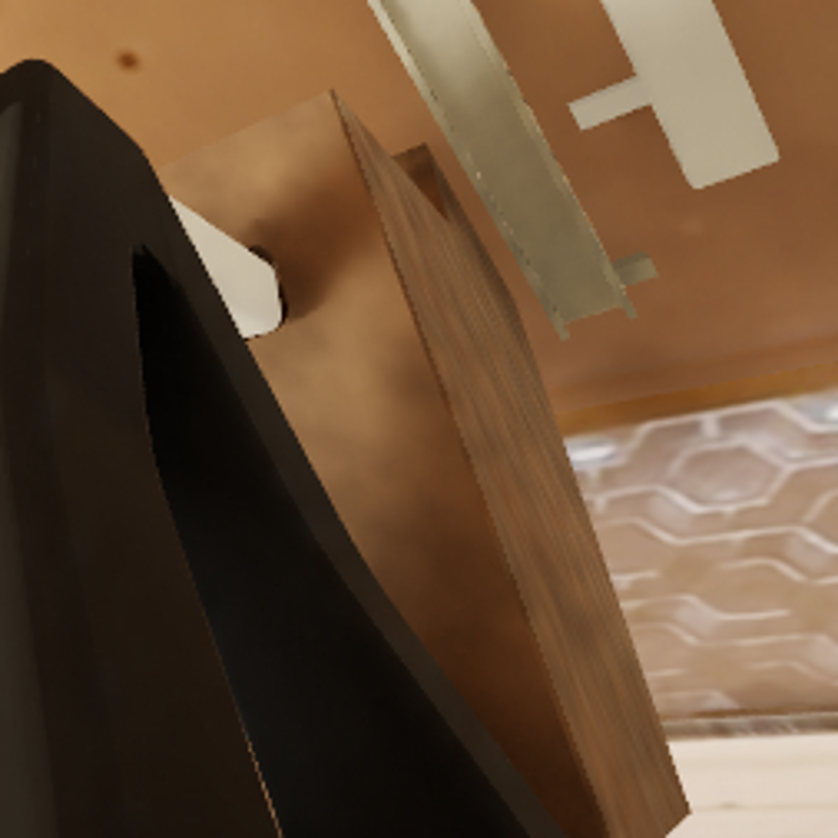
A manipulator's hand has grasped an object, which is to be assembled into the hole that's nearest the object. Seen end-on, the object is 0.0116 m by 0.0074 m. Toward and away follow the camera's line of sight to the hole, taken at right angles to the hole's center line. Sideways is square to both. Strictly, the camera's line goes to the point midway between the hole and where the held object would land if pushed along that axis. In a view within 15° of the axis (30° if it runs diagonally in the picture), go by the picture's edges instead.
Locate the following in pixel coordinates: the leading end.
(230, 309)

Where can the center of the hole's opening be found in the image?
(220, 303)

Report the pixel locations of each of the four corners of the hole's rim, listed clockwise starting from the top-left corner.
(155, 284), (268, 239), (293, 324), (173, 366)

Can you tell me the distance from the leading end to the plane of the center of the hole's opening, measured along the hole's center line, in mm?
1.4 mm

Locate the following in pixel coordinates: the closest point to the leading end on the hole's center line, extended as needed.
(215, 299)

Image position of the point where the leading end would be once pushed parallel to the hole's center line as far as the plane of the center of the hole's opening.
(236, 313)

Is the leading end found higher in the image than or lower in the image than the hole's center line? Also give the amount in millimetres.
0.0 mm

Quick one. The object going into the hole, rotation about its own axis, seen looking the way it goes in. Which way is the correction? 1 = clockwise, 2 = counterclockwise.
2

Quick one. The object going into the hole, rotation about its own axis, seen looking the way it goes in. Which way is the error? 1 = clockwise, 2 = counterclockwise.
1

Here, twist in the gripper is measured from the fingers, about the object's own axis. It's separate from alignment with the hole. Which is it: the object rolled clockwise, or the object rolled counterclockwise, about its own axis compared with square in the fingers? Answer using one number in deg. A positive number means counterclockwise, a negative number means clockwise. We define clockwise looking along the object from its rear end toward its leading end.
-7

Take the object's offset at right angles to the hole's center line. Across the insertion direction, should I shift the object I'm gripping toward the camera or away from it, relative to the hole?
I should shift it away from the camera.

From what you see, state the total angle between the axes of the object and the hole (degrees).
1°
